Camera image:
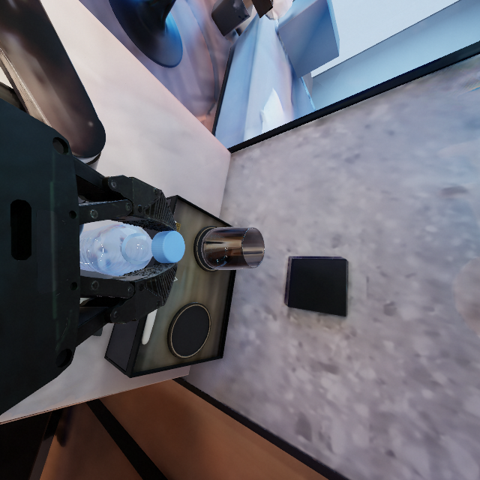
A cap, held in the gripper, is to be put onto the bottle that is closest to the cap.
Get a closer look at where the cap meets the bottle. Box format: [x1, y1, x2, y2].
[90, 200, 190, 300]
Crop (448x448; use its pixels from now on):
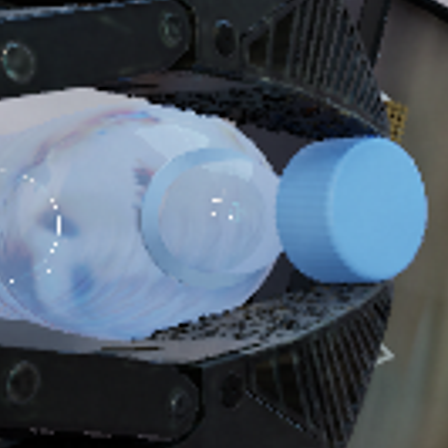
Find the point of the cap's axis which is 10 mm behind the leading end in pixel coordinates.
[367, 209]
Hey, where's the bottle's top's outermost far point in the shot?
[294, 214]
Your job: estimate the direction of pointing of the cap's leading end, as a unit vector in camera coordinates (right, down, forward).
[-0.92, 0.05, 0.39]
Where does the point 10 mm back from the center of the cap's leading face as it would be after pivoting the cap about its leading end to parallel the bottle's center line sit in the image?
[358, 209]
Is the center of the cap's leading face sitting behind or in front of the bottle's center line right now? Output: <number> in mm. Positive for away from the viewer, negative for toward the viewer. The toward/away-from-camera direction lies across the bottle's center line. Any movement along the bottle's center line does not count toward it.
8.8
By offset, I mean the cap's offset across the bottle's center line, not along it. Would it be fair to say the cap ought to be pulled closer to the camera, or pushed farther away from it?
pulled
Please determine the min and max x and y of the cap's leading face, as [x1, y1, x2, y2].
[274, 140, 379, 282]
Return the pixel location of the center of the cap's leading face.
[330, 211]
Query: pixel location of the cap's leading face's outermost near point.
[274, 213]
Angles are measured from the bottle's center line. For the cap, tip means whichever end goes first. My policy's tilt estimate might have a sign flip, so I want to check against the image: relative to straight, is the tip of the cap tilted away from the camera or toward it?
The tip is tilted toward the camera.
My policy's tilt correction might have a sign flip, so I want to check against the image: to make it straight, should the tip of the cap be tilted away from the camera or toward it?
The tip should be tilted away from the camera.
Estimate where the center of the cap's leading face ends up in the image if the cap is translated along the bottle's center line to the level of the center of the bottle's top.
[277, 213]
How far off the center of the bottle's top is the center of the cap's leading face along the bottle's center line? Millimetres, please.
21.6 mm
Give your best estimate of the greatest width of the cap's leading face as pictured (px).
142
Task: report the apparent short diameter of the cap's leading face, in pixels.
105
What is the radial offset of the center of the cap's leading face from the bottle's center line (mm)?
8.8
